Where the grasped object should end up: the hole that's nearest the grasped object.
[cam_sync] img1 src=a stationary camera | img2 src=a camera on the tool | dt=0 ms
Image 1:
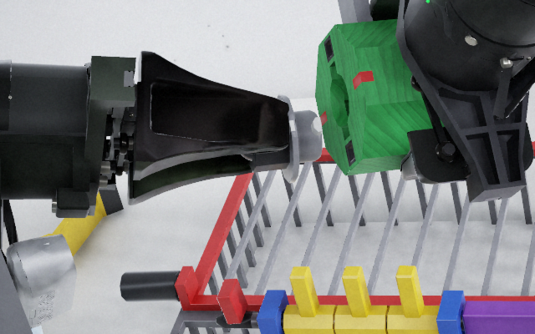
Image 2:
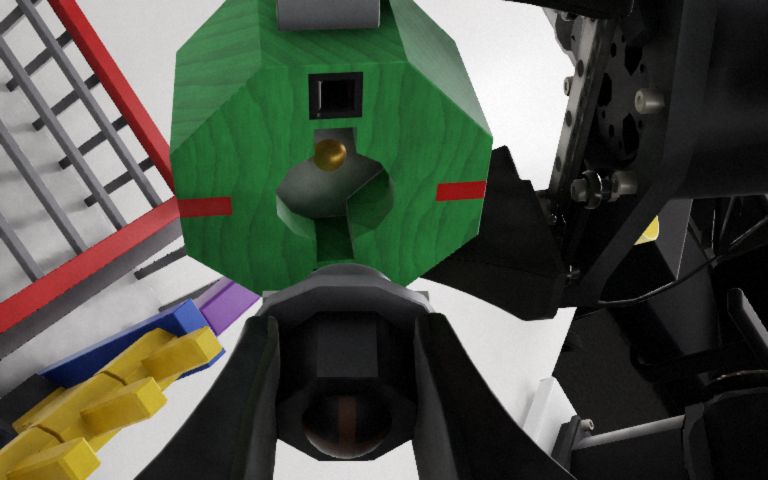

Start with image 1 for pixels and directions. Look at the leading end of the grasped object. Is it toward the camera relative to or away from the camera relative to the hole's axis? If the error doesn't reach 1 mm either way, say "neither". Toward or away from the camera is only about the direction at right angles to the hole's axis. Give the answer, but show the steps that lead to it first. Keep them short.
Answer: Image 1: leading end at (317, 134), hole at (339, 100)
Image 2: leading end at (346, 298), hole at (336, 198)
Let g be the gap along the axis, d the offset away from image 1's camera, and s the offset downward in image 1
s ≈ 14.9 mm
In image 1 it looks 12.1 mm out along the axis: 0.94 g + 0.33 d = 12.1
In image 2 it looks -1.2 mm across the axis (right is positive): -0.92 d - 0.39 s = -1.2
Solving: g = 14.6 mm, d = -5.0 mm
So: toward
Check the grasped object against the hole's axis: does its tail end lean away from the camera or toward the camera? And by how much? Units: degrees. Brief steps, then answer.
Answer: If it were straight, the grasped object would be seen about 71° from end-on
It's seen about 78° from end-on
Its tail end leans 78 - 71 = 7° away from the camera, so its leading end points toward the camera
So: away, 7°
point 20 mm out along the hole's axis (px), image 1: (299, 104)
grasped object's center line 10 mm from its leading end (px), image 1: (296, 137)
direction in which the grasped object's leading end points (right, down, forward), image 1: [0.98, -0.12, 0.18]
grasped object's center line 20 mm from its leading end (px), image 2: (346, 371)
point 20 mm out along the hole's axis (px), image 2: (346, 264)
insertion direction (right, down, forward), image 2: [-0.14, -0.69, 0.71]
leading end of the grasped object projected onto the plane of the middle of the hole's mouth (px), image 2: (339, 250)
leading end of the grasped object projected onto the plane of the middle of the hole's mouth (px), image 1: (346, 131)
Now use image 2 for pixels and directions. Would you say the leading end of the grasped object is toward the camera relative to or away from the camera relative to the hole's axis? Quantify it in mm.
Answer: away, 15.6 mm
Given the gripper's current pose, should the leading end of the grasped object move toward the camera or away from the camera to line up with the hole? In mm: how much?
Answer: toward, 15.6 mm
